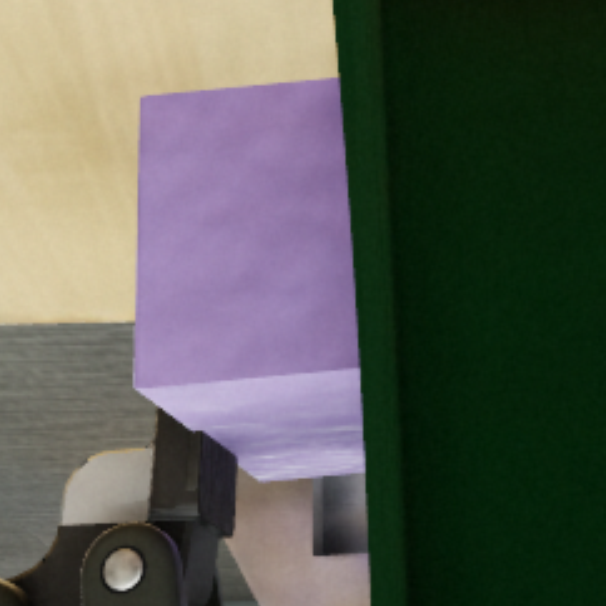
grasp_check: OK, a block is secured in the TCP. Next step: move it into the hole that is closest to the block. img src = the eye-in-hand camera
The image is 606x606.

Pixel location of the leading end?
(344, 382)
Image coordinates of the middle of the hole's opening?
(404, 456)
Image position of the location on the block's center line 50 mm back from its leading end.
(316, 294)
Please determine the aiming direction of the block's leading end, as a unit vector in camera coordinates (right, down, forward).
[0.03, 0.33, 0.94]
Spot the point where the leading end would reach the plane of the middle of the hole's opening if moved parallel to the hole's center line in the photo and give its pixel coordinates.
(348, 399)
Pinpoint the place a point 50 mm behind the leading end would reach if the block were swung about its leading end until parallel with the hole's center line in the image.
(306, 227)
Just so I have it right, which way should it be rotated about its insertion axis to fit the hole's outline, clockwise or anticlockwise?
Clockwise
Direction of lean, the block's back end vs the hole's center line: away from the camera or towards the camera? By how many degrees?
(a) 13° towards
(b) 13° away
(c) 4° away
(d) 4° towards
a
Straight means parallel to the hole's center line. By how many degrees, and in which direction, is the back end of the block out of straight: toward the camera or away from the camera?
13°, toward the camera
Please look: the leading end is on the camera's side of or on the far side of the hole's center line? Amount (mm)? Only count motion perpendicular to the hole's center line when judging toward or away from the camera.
far side, 15 mm
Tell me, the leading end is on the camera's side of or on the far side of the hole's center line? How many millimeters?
far side, 15 mm
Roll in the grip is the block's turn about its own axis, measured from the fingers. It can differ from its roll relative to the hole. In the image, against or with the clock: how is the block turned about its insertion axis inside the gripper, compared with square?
against the clock
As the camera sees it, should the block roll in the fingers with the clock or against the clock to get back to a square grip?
with the clock
